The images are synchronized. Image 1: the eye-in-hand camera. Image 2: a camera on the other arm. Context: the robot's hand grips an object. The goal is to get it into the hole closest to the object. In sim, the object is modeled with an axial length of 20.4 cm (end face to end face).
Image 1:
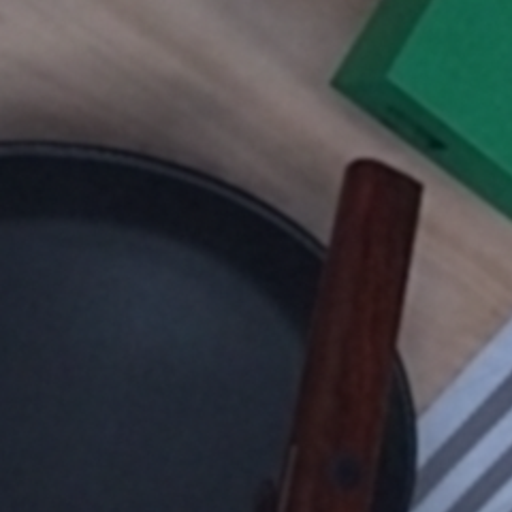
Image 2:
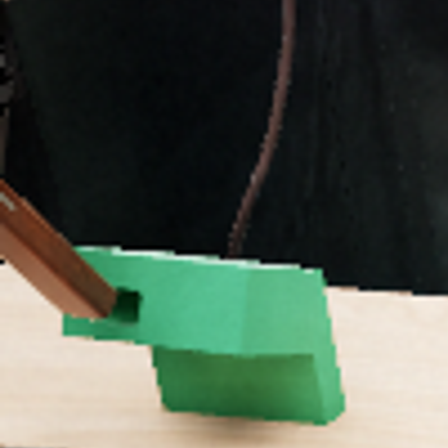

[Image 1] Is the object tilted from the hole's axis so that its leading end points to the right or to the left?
Left
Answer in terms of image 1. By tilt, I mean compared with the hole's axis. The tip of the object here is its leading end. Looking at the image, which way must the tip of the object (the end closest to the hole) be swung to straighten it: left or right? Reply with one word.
right
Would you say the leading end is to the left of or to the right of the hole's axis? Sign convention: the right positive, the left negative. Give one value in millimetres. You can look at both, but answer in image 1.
0.1
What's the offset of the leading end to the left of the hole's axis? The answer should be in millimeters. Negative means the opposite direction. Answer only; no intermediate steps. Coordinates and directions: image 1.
-0.1
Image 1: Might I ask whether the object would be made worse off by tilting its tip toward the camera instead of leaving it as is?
No
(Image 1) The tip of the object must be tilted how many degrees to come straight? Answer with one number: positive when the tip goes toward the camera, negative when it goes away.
+23°
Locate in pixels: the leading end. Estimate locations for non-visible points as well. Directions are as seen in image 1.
(382, 174)
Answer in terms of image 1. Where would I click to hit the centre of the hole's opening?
(409, 127)
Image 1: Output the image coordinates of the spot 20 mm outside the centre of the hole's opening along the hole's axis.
(363, 206)
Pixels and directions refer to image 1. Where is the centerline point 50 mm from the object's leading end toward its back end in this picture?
(339, 405)
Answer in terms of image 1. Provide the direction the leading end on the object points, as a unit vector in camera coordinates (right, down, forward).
[0.18, -0.82, 0.55]
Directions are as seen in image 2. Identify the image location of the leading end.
(87, 303)
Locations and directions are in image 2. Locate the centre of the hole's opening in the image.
(114, 305)
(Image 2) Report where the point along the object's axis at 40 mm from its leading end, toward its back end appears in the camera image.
(22, 240)
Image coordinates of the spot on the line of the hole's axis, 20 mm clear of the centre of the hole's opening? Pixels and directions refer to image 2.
(69, 305)
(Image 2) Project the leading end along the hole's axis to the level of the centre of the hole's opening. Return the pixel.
(114, 304)
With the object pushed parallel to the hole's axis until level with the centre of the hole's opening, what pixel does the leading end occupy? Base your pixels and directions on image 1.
(410, 127)
